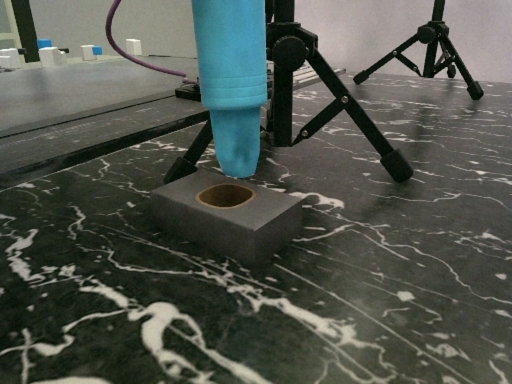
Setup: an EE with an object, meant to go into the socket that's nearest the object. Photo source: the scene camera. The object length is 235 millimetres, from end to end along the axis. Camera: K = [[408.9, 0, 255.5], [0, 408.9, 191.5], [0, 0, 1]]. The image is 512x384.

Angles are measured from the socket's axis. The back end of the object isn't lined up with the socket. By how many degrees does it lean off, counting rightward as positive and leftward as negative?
-2°

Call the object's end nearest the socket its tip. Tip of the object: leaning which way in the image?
Right

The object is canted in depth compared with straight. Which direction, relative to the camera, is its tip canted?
Toward the camera

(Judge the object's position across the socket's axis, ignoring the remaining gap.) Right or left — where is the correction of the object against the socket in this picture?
Left

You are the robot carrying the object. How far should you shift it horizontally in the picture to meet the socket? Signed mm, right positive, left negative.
-7 mm

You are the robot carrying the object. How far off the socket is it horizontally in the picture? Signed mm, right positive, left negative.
+7 mm
